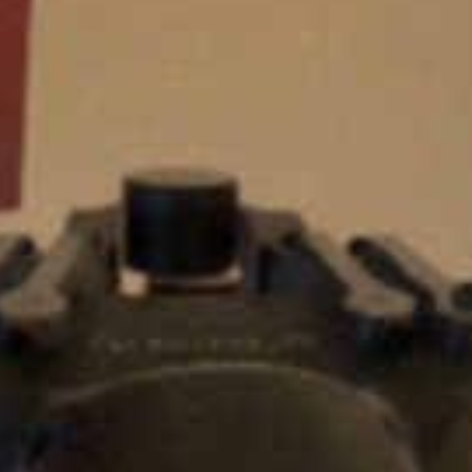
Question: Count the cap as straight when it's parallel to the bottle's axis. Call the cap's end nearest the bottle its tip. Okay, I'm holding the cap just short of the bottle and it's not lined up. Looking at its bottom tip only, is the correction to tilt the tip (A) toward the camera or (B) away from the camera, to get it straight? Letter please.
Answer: A

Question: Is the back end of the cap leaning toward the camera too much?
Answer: Yes

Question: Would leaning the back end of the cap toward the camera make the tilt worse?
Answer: Yes

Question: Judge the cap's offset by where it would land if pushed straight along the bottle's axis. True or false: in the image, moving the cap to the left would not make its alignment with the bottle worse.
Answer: False
